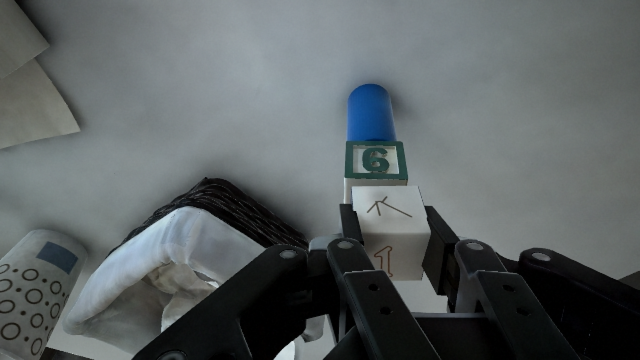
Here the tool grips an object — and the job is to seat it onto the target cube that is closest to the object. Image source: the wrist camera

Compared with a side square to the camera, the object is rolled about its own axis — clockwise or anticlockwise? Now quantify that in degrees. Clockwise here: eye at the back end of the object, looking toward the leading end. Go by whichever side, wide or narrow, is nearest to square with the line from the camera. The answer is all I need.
Clockwise, 13.2 deg
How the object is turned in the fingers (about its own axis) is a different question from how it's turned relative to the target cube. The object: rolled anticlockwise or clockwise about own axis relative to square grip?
Anticlockwise
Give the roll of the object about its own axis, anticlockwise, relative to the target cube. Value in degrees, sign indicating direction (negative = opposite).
-0.6
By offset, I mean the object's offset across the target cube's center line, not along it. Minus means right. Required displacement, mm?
3 mm
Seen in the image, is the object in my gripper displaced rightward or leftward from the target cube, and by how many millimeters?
Rightward, 3 mm
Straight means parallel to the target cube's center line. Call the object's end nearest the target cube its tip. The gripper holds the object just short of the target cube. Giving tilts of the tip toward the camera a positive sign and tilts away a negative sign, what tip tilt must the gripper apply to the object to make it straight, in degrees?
+4.5°
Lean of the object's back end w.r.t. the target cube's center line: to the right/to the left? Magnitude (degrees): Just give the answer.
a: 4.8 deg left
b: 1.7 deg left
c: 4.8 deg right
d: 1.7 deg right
c
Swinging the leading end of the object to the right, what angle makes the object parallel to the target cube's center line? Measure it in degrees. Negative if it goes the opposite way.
4.8
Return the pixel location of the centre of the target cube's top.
x=374, y=201
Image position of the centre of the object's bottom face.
x=381, y=209
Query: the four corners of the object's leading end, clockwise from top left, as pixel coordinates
x=350, y=185, x=418, y=184, x=409, y=231, x=348, y=232
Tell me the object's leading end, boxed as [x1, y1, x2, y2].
[348, 184, 418, 232]
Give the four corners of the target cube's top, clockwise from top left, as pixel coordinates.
x=344, y=178, x=408, y=179, x=401, y=223, x=343, y=221
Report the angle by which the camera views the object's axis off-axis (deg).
42.8 deg
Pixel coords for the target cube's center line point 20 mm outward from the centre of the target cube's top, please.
x=375, y=233
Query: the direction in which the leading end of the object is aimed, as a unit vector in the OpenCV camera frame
[0.00, -0.61, 0.80]
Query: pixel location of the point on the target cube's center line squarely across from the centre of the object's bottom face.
x=374, y=210
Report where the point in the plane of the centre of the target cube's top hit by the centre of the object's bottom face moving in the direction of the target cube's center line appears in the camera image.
x=380, y=201
